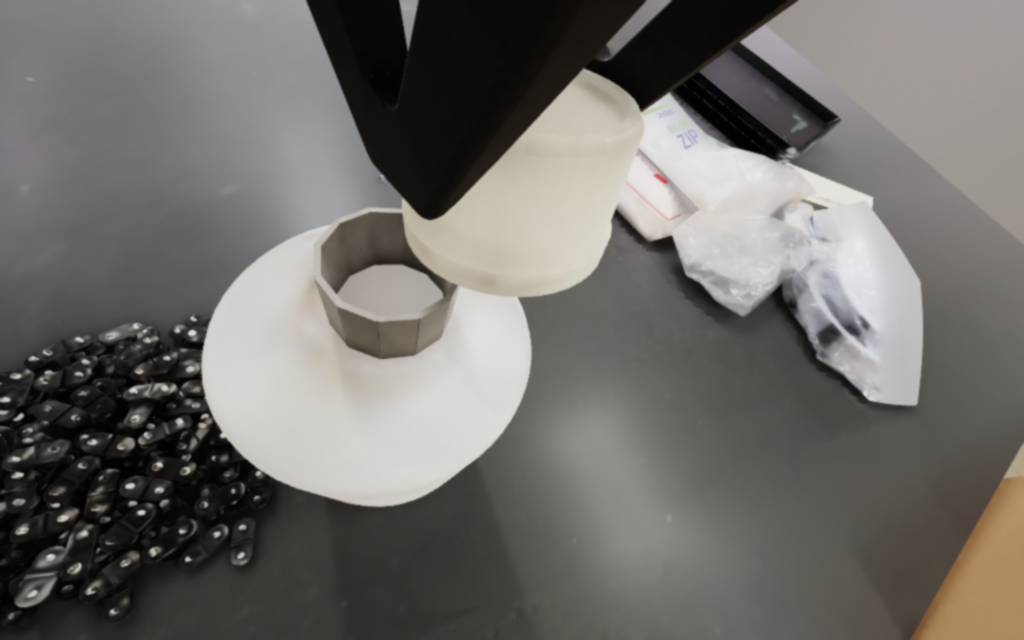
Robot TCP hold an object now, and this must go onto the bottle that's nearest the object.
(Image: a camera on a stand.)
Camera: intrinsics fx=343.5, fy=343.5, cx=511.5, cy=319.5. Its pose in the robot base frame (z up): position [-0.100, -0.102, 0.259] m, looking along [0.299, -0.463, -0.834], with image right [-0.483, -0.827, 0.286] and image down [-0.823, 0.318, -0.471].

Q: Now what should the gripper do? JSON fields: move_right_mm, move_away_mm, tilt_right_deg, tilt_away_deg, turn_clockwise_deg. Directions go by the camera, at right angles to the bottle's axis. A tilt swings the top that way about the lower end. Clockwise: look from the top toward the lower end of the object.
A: {"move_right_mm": -22.5, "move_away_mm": -1.9, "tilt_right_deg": 9, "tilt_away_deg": -8, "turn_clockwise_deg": 0}
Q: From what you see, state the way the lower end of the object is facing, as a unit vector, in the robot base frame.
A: [-0.20, -0.05, -0.98]
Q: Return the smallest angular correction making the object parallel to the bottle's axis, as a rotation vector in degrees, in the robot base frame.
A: [3, -12, 0]
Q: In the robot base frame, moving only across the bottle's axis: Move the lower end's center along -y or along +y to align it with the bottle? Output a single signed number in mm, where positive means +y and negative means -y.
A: 19.8
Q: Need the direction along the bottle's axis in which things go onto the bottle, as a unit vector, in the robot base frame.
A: [0.00, 0.00, -1.00]
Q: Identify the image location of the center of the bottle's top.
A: [392, 259]
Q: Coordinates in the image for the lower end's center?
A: [506, 229]
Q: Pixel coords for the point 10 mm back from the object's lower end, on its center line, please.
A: [513, 184]
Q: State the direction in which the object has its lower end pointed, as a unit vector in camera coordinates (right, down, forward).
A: [-0.14, 0.61, 0.78]
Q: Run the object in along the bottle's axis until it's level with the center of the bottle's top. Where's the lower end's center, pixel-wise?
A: [489, 274]
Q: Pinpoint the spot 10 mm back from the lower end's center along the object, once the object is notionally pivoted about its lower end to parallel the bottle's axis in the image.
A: [521, 191]
